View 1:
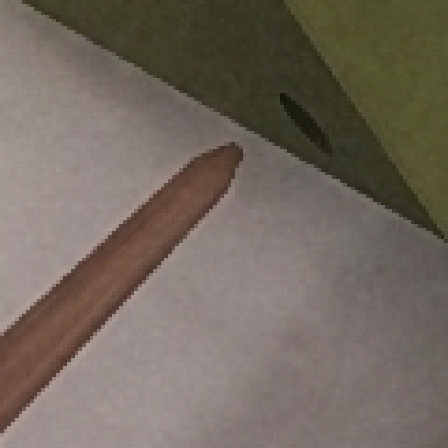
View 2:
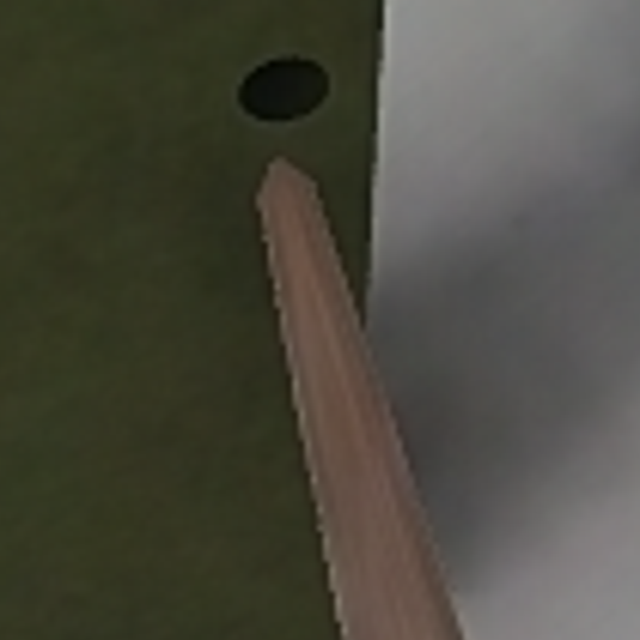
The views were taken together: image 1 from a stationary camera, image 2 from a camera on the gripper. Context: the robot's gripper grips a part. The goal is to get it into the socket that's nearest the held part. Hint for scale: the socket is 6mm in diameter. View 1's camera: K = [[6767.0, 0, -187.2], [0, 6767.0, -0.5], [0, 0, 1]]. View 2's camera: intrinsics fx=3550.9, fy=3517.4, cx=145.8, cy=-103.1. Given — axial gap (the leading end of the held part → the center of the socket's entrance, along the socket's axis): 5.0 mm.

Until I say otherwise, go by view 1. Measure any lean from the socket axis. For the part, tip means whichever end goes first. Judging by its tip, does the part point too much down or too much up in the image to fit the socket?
up
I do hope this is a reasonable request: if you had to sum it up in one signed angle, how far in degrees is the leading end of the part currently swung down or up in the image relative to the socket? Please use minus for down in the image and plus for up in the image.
+3.8°
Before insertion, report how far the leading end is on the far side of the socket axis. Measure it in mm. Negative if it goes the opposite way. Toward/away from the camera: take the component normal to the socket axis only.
1.2
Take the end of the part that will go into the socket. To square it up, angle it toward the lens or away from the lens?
Toward the lens
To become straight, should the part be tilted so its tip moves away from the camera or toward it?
It should be tilted so its tip moves toward the camera.
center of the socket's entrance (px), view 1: [306, 124]
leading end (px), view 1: [237, 148]
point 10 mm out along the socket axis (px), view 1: [207, 209]
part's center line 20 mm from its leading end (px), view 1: [61, 323]
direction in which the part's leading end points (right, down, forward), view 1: [0.68, -0.64, 0.36]
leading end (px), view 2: [279, 167]
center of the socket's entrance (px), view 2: [284, 90]
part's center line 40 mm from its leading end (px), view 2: [384, 568]
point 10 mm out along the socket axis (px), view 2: [313, 199]
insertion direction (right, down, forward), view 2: [-0.16, -0.66, 0.73]
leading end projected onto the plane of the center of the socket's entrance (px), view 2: [265, 113]
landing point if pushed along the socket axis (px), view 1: [286, 106]
